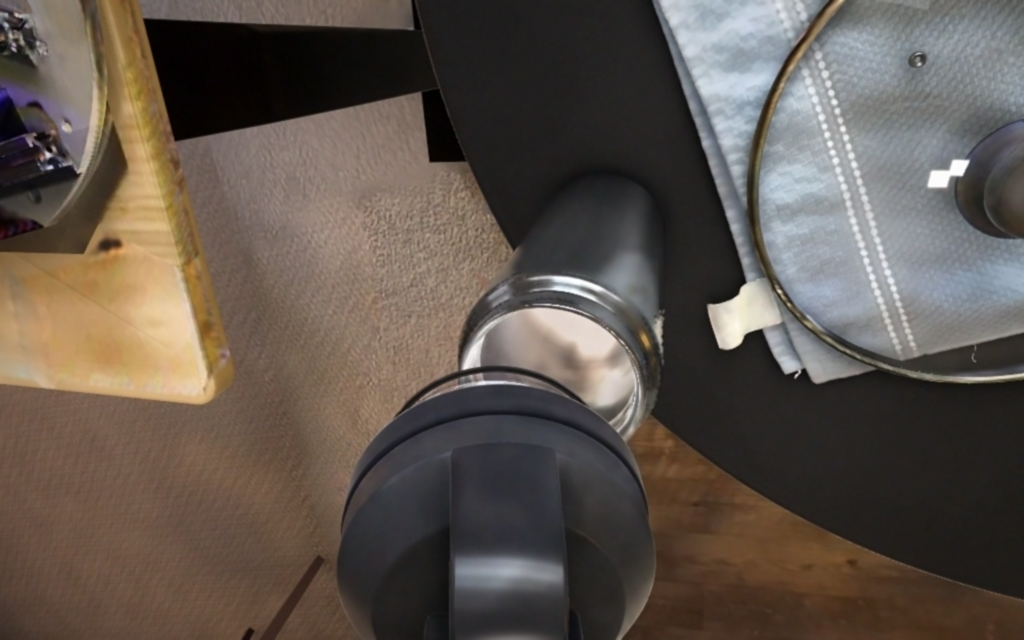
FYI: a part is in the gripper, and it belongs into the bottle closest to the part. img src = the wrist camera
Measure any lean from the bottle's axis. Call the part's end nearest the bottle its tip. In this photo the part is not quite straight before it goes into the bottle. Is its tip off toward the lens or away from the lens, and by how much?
Away from the lens, 6°
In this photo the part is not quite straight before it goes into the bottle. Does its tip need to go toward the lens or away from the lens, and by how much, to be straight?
Toward the lens, 6°
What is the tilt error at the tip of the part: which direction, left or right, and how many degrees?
Left, 14°
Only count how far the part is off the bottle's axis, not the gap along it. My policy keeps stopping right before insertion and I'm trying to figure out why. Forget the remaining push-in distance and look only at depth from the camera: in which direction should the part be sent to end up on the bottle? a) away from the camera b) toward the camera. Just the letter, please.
a
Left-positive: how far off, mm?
8.7 mm
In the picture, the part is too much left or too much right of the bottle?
Too much left
